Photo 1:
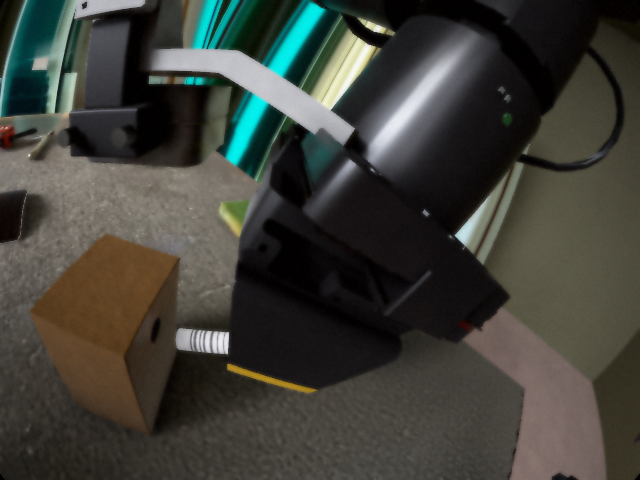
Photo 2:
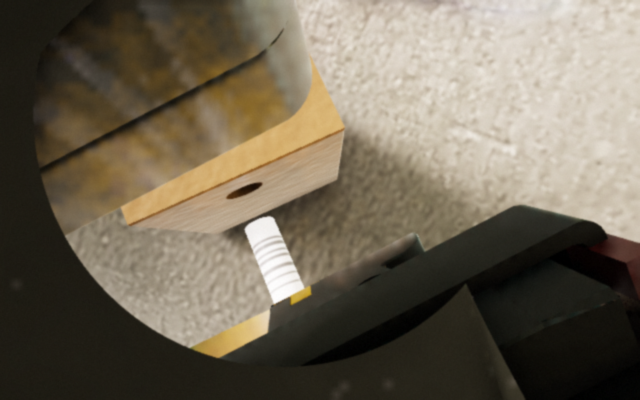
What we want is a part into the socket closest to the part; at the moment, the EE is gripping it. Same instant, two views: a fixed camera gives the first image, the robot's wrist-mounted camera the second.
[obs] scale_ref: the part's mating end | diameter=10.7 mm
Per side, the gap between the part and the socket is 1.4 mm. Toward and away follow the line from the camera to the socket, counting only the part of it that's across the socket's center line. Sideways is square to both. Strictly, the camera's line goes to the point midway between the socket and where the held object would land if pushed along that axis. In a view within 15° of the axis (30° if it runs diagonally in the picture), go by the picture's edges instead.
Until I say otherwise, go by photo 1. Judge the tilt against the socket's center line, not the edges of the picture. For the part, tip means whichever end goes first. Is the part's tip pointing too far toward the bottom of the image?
Yes
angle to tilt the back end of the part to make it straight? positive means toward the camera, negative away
-10°
